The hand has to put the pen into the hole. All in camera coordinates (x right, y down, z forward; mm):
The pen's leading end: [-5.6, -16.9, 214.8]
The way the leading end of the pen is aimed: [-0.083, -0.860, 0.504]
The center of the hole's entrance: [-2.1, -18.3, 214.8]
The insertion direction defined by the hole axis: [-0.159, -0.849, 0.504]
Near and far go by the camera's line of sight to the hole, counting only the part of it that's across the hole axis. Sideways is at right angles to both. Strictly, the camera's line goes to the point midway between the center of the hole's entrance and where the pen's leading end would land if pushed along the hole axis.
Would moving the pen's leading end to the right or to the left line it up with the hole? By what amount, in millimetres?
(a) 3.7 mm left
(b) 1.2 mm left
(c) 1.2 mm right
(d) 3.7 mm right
d
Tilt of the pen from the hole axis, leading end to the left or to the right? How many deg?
4° right
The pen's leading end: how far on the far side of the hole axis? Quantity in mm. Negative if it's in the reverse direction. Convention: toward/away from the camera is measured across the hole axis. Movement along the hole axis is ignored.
0.4
